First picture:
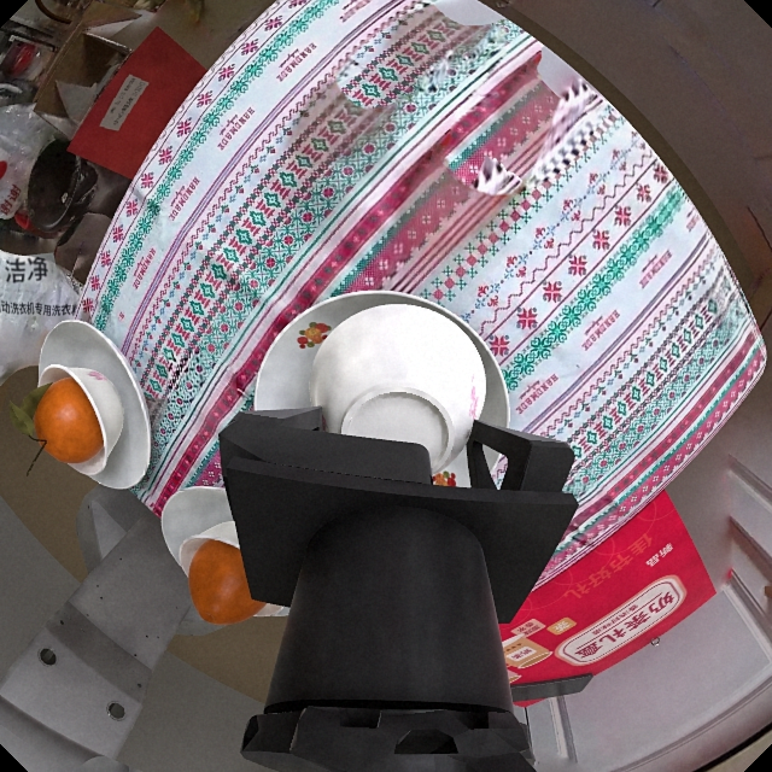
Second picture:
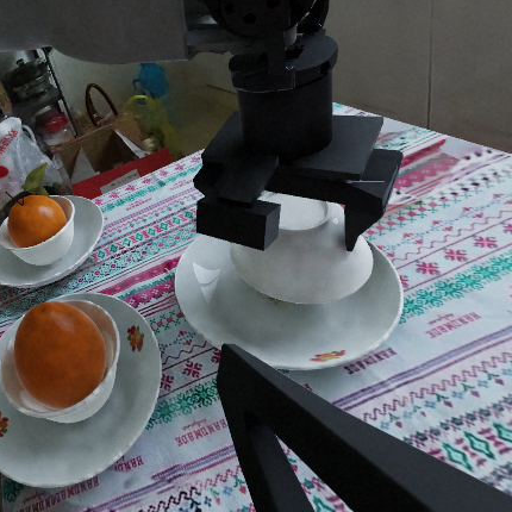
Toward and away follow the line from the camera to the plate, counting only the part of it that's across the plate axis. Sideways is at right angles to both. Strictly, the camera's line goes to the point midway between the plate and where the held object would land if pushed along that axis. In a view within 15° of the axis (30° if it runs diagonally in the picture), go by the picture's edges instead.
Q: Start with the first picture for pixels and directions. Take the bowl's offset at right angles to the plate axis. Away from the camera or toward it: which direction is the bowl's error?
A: Toward the camera.
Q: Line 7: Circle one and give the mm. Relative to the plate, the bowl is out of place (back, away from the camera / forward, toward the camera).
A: Forward, toward the camera, 28.9 mm
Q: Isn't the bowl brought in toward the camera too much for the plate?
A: Yes
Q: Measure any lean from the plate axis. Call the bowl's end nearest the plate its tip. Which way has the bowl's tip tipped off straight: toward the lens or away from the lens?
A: Toward the lens, by 2°.
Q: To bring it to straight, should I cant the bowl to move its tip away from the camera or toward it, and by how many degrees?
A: Tip away from the camera, 2°
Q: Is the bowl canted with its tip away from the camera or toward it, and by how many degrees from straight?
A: Tip toward the camera, 2°
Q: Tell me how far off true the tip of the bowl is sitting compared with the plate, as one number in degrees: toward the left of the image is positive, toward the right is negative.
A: 4°
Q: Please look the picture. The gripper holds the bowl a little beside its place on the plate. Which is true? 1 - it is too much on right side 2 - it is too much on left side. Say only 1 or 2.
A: 1
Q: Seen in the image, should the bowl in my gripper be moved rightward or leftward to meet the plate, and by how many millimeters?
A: Leftward, 8.1 mm
